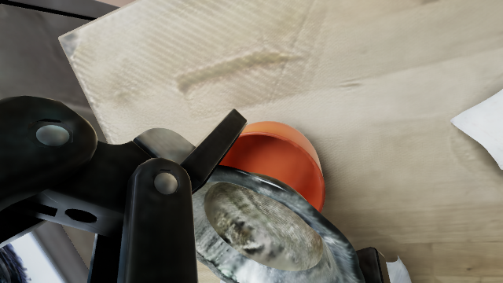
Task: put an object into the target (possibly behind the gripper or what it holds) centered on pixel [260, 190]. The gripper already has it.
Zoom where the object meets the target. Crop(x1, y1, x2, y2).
crop(160, 23, 420, 283)
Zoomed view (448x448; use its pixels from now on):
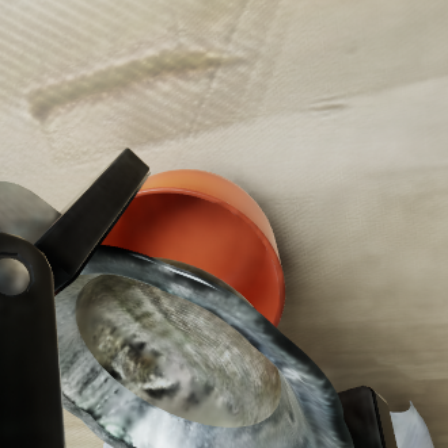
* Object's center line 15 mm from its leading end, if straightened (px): (178, 344)
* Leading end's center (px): (187, 312)
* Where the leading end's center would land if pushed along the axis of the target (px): (194, 288)
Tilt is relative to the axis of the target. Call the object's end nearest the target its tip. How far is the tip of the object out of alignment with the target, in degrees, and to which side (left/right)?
8 degrees, right
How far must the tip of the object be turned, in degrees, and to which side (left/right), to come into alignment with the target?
8 degrees, left
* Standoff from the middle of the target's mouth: 14 mm
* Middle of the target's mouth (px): (173, 289)
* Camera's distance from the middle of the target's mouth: 13.4 cm
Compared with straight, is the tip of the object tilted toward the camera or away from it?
The tip is tilted 15° toward the camera.
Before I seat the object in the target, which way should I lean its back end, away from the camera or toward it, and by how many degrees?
Toward the camera, by 15 degrees.
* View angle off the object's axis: 52°
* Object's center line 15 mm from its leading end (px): (169, 351)
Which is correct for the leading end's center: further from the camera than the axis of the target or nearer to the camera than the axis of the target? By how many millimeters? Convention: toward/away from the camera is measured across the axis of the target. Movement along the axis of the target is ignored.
3 mm nearer
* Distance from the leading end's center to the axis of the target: 7 mm
